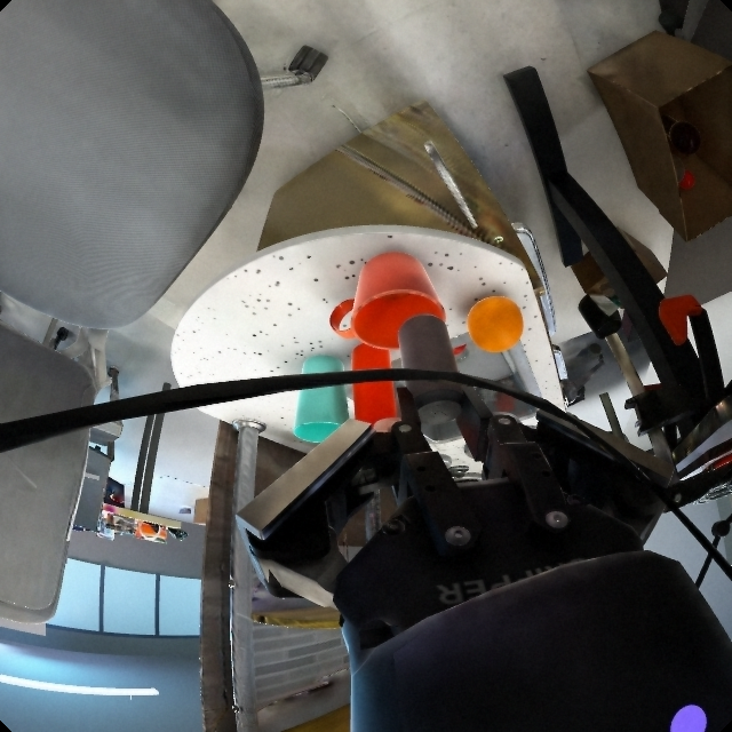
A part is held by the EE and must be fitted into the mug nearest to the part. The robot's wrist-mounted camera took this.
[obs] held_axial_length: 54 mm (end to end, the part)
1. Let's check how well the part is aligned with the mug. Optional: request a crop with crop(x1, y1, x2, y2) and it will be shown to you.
crop(280, 250, 520, 490)
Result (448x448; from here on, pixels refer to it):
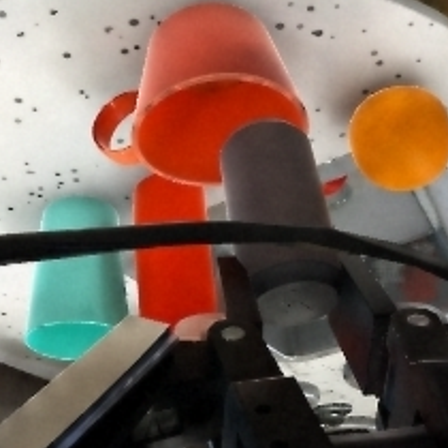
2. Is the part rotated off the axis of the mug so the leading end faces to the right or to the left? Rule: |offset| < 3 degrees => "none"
none
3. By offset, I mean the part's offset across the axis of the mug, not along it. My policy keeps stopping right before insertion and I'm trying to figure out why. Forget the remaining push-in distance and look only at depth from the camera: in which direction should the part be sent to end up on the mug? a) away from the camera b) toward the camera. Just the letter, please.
a
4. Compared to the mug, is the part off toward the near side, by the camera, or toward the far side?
Toward the near side, 10.8 mm.
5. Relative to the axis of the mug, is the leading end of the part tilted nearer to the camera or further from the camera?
Further
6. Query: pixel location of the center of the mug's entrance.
[220, 136]
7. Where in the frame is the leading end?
[263, 146]
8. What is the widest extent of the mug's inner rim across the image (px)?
165
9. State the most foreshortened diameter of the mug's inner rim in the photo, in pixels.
103
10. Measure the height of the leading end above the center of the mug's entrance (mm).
14.4
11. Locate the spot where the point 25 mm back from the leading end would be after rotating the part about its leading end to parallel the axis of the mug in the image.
[275, 217]
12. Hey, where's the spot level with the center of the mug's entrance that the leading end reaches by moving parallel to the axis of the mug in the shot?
[257, 109]
